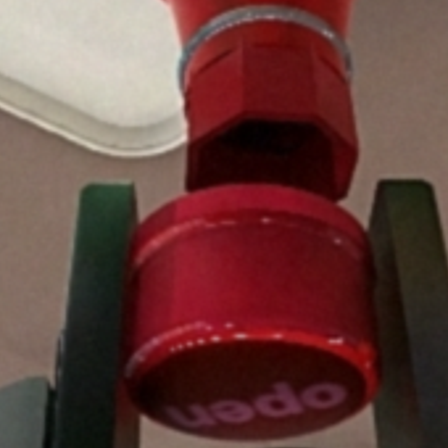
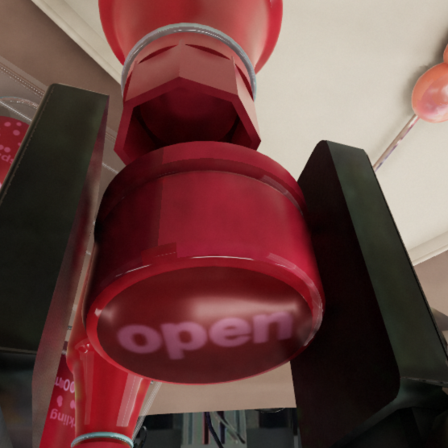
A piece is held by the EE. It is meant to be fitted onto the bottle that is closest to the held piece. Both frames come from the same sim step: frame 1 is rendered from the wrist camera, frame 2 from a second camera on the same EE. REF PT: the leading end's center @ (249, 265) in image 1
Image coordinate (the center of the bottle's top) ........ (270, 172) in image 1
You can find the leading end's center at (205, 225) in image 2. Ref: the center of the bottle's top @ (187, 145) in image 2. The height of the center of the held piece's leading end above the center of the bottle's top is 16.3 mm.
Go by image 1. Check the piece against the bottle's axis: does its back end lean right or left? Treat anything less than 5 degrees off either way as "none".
none
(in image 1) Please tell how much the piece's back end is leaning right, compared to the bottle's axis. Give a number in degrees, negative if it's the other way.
-1
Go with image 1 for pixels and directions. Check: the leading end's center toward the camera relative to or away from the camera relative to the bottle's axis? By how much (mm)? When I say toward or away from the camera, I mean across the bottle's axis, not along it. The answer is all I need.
Toward, 2 mm
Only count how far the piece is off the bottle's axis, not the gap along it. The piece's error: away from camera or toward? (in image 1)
Toward the camera.
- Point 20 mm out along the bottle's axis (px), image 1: (277, 301)
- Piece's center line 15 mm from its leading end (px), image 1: (252, 378)
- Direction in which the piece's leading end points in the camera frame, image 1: [-0.05, -0.77, 0.64]
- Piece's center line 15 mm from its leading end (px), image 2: (207, 316)
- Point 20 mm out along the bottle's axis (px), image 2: (185, 230)
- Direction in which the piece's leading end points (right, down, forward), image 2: [-0.09, -0.68, 0.73]
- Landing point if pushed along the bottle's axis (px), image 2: (204, 159)
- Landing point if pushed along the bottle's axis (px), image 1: (246, 162)
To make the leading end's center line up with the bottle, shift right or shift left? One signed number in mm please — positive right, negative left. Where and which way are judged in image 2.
-3
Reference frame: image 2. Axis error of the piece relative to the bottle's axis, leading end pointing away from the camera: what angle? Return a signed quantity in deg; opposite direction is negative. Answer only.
-1
